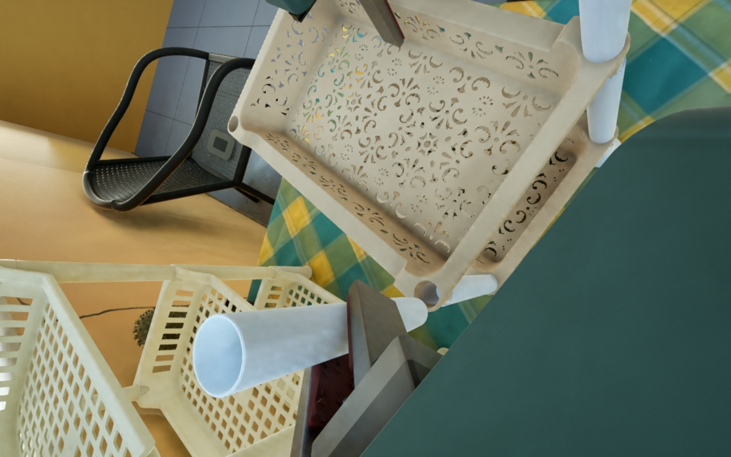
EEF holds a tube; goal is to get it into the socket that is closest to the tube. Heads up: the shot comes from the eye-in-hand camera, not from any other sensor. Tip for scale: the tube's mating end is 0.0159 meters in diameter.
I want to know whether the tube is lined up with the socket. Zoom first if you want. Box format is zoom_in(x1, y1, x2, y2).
zoom_in(370, 260, 470, 360)
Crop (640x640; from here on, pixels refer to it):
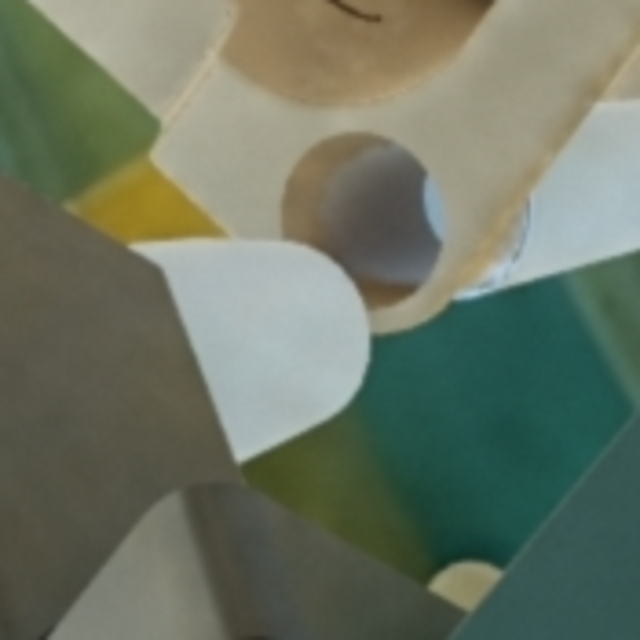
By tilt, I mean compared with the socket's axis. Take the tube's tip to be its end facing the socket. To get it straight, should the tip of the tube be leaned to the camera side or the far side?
Lean it 4.9° to the camera side.
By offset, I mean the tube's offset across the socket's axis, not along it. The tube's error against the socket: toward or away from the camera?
Toward
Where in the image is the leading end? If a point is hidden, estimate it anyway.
(284, 333)
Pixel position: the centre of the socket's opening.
(360, 220)
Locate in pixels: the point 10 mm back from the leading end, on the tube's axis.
(237, 343)
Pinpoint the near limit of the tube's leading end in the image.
(369, 318)
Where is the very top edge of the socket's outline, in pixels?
(340, 131)
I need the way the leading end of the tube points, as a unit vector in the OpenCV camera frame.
[0.50, 0.13, 0.86]
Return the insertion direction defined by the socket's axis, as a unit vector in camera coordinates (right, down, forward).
[0.56, 0.10, 0.82]
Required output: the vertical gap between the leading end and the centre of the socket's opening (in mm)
21
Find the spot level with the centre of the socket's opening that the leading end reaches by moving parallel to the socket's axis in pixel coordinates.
(388, 309)
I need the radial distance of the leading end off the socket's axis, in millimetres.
8
